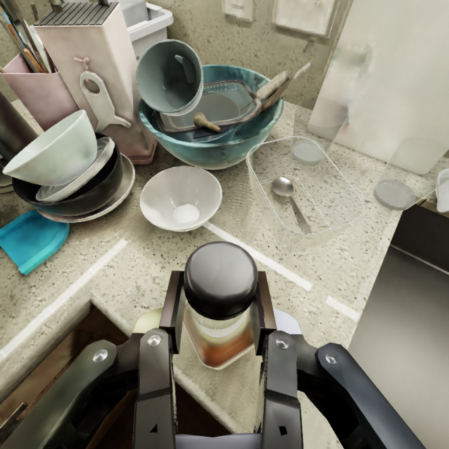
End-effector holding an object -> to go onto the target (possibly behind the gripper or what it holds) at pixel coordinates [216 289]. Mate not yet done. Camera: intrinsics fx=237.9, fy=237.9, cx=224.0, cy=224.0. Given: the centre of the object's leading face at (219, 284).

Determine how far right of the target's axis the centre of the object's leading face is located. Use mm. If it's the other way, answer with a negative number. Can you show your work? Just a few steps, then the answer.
Leading end at (219, 284), target at (216, 289)
Gap along the axis ≈ 10.0 mm
Pushed straight on, it lands at (220, 289)
Its miss has a component of 3.6 px right
Scale that way ≈ 1.69 px/mm
Offset = 3.6 / 1.69 = 2.1 mm
Answer: 2.1

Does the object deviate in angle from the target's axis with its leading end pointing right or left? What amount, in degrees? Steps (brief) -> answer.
Leading end at (219, 284)
10 mm back along its center line: (220, 274)
If it were straight, that would be at (219, 278)
The difference has a component of 2.2 px right
At about 1.91 px/mm, that's 2.2 / 1.91 = 1.2 mm
Its rear end leans asin(1.2 / 10) = 7° that way, so its leading end points left
Answer: left, 7 degrees

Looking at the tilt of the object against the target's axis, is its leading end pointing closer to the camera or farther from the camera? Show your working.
If it were straight, the object would be seen about 18° from end-on
It's seen about 30° from end-on
Its rear end leans 30 - 18 = 12° farther from the camera, so its leading end points closer to the camera
Answer: closer
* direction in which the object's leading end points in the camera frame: [-0.06, 0.70, 0.71]
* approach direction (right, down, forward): [0.02, 0.53, 0.85]
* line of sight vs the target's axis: 17 degrees
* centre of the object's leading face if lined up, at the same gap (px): (215, 284)
